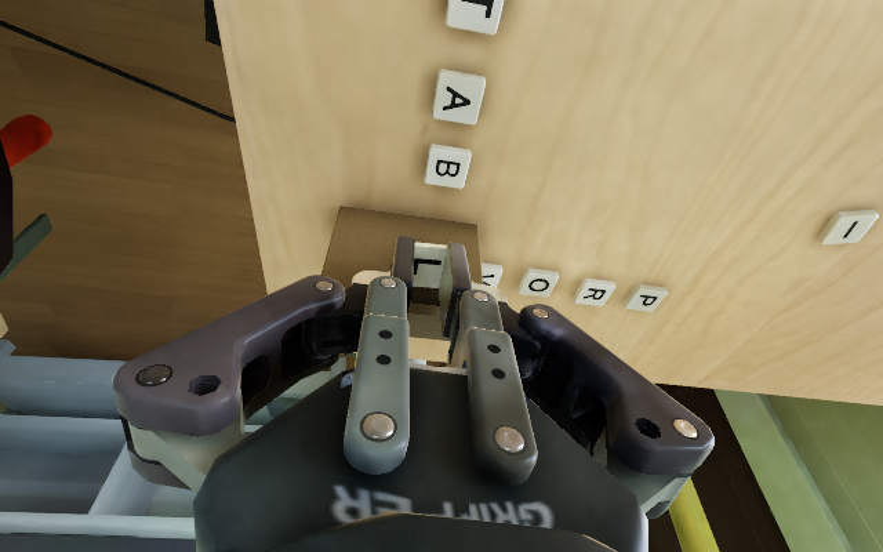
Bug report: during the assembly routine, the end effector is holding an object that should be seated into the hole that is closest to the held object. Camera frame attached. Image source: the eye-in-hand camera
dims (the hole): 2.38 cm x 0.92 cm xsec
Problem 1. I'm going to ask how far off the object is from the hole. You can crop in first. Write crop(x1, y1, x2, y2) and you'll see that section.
crop(360, 220, 500, 360)
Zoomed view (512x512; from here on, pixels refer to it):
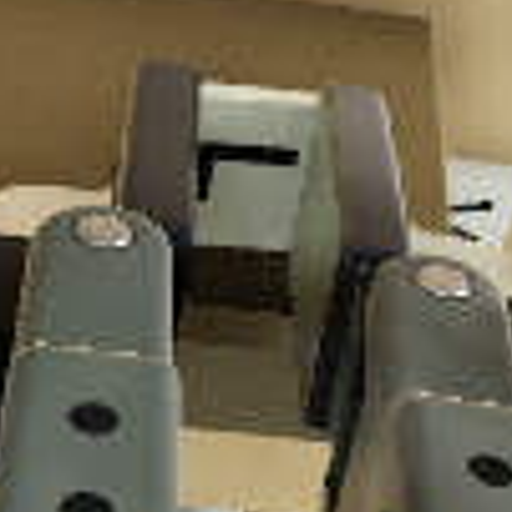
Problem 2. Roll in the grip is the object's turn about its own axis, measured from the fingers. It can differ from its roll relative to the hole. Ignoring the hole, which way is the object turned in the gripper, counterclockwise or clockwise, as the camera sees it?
It's turned counterclockwise in the gripper.
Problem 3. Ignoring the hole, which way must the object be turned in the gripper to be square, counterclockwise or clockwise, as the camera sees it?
It must be turned clockwise in the gripper.
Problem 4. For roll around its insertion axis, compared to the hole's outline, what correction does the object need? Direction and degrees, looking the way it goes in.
Clockwise 7°
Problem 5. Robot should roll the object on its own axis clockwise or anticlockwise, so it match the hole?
clockwise
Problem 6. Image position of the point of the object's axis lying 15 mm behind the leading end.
[250, 122]
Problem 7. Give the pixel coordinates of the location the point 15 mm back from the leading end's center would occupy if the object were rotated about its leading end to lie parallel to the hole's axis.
[247, 148]
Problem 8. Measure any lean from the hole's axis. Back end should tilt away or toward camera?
toward
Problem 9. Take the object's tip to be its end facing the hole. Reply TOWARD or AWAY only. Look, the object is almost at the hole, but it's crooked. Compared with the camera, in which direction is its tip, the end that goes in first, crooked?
TOWARD
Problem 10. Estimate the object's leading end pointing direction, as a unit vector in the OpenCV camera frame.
[-0.18, 0.89, 0.42]
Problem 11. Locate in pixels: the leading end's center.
[228, 240]
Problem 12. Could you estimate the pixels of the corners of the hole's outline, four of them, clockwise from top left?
[159, 240], [362, 263], [364, 323], [154, 300]
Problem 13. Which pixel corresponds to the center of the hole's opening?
[261, 281]
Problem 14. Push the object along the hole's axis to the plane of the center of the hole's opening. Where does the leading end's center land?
[226, 251]
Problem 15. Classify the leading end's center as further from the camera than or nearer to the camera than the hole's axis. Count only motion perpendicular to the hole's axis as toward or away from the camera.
Further
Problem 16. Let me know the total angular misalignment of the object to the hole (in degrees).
20°
